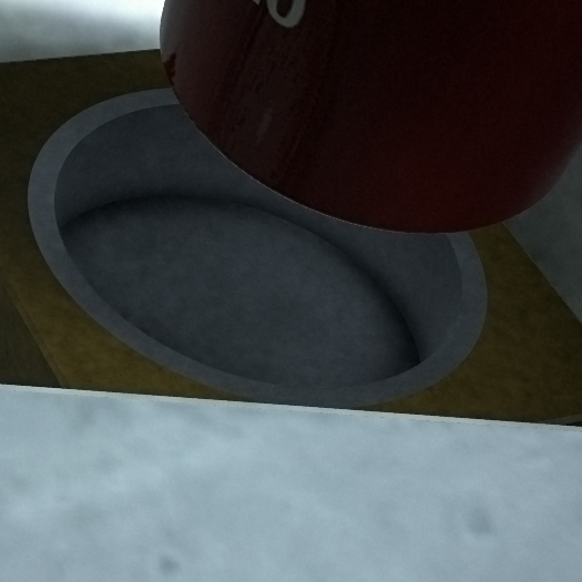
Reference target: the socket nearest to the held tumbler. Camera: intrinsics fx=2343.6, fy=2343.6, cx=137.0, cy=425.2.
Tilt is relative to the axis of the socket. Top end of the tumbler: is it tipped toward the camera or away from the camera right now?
toward
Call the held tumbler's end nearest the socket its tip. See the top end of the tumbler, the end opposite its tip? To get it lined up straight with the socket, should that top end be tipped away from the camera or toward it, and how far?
Away from the camera, 5 degrees.
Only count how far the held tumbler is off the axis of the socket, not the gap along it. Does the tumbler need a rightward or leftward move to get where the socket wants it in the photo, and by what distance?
Leftward, 7.4 mm
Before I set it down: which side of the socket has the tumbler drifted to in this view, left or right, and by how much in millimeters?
Right, 7.4 millimeters
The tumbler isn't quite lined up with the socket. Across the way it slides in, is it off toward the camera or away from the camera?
toward
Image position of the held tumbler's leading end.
(365, 84)
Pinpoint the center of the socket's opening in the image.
(260, 237)
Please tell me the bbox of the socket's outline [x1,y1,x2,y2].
[55, 104, 462, 387]
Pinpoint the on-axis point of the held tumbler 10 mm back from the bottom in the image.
(384, 37)
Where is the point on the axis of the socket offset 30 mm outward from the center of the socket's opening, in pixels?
(310, 104)
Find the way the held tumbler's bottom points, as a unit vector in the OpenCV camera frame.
[-0.23, 0.63, 0.74]
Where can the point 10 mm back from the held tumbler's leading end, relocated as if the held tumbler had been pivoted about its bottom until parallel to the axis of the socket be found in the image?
(385, 34)
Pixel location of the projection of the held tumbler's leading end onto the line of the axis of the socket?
(334, 38)
